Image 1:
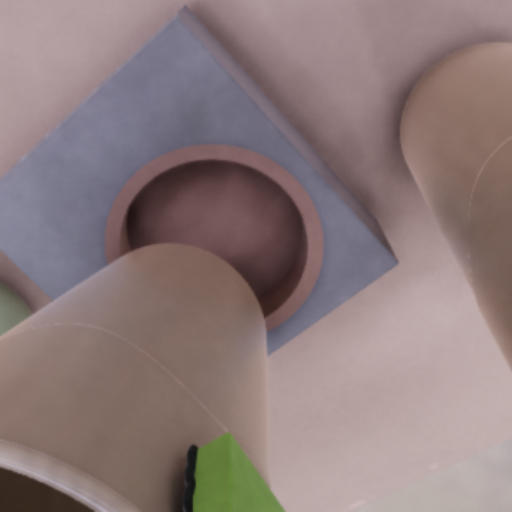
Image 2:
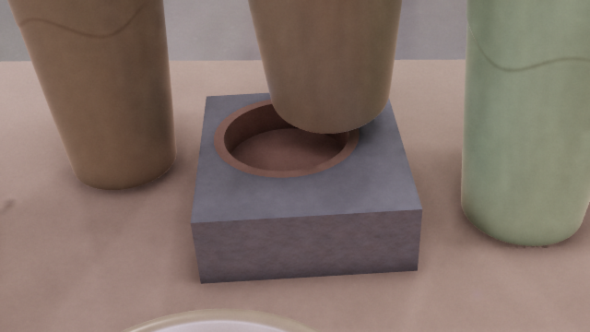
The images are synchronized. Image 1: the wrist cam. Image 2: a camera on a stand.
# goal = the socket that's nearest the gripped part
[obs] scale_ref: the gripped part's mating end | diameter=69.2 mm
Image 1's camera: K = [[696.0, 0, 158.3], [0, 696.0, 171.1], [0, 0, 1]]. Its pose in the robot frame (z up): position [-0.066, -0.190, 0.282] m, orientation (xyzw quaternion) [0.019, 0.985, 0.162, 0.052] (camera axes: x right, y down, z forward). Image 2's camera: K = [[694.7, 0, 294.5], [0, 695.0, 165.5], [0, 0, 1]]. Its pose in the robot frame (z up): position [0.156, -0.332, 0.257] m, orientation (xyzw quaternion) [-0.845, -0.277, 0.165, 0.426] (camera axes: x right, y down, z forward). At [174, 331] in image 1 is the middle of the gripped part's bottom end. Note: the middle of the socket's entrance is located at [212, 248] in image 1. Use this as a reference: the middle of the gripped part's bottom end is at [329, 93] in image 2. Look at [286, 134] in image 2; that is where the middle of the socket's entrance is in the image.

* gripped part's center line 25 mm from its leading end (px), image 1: [160, 358]
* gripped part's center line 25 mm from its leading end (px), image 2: [328, 58]
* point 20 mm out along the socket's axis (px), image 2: [284, 103]
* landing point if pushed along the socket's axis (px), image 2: [330, 123]
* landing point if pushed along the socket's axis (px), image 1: [178, 303]
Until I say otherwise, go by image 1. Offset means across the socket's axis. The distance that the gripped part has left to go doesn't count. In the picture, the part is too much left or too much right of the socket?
Too much left
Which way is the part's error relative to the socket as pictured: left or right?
Left
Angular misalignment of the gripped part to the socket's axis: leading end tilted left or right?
right
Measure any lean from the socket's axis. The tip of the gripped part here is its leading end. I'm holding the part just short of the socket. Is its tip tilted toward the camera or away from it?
Away from the camera.
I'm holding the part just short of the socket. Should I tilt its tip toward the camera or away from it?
Toward the camera.
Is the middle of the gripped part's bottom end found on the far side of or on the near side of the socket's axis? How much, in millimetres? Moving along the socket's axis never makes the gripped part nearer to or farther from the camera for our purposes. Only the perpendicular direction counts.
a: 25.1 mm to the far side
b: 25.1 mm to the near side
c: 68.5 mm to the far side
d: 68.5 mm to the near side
a
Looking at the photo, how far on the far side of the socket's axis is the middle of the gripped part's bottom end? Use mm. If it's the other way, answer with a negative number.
25.1
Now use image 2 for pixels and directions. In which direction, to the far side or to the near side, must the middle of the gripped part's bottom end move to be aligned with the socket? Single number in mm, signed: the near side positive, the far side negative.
10.0
